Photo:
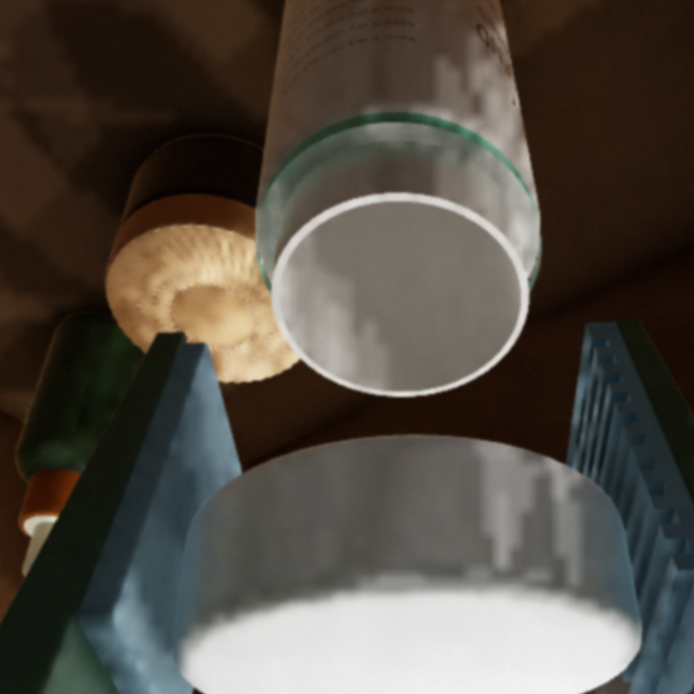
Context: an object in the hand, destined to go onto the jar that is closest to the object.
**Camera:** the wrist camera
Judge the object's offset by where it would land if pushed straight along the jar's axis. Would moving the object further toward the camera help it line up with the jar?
No
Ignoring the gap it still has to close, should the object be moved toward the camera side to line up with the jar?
No
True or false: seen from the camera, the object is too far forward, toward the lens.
True
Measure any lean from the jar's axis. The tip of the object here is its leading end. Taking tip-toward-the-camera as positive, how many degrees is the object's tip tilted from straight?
4.5 degrees
